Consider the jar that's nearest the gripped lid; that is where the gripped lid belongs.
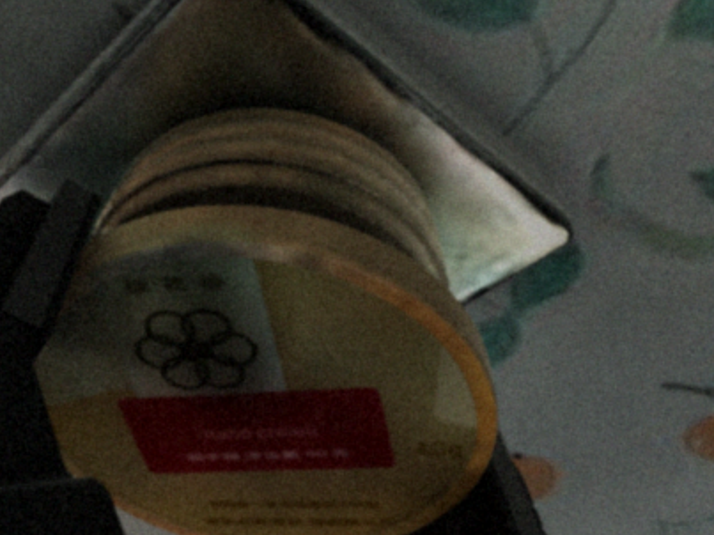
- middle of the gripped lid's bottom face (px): (254, 380)
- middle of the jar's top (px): (259, 328)
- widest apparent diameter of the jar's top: 369 px
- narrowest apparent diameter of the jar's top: 252 px
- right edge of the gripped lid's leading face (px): (485, 417)
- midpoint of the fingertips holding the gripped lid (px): (254, 326)
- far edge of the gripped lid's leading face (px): (238, 509)
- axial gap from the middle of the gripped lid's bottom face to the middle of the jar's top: 20.6 mm
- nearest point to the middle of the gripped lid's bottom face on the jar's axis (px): (247, 426)
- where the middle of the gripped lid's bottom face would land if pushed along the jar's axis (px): (266, 283)
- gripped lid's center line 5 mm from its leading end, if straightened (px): (251, 408)

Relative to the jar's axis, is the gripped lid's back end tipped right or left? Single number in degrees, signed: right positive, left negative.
0

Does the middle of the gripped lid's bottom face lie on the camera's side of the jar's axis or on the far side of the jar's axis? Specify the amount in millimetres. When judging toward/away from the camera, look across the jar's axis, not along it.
12.5 mm to the camera's side
